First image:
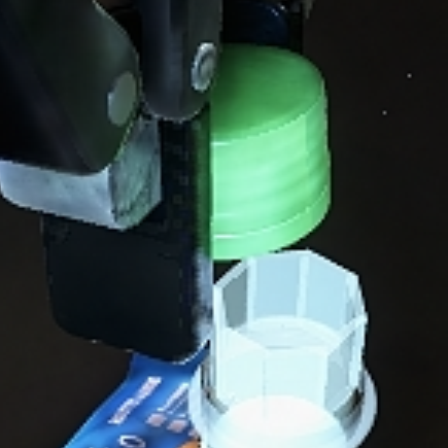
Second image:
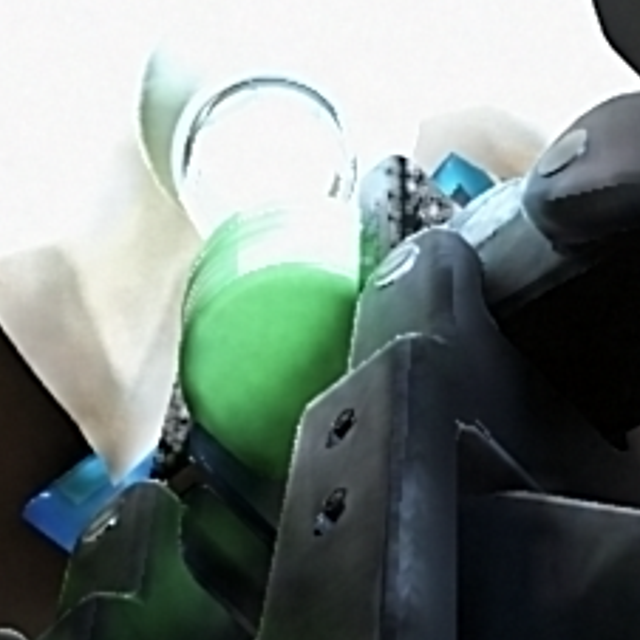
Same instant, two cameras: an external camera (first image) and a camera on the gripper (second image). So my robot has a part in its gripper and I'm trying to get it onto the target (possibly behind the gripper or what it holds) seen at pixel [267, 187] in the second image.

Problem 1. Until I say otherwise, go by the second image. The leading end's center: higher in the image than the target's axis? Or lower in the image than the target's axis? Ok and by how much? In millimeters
Lower, 11.1 mm
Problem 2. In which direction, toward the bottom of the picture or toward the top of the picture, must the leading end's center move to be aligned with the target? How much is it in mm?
Up, 11.1 mm
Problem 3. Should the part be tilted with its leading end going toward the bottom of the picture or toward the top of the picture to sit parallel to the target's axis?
Down
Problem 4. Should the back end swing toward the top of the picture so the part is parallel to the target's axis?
Yes
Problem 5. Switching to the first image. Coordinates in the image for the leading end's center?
(229, 205)
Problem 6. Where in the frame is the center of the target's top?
(287, 302)
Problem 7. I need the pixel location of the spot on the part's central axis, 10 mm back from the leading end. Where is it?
(224, 138)
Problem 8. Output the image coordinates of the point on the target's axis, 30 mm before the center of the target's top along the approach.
(299, 120)
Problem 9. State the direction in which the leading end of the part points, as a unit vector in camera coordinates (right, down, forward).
[0.18, 0.74, 0.65]
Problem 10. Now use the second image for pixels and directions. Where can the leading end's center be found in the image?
(299, 299)
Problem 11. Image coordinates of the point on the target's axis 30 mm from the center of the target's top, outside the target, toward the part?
(260, 247)
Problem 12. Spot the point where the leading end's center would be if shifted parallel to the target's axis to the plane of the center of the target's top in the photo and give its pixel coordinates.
(299, 278)
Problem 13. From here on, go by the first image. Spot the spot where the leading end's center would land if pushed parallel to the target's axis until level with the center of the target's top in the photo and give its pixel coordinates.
(228, 257)
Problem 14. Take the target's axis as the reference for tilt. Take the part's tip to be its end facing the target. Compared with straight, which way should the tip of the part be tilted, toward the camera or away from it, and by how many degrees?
Away from the camera, 9°
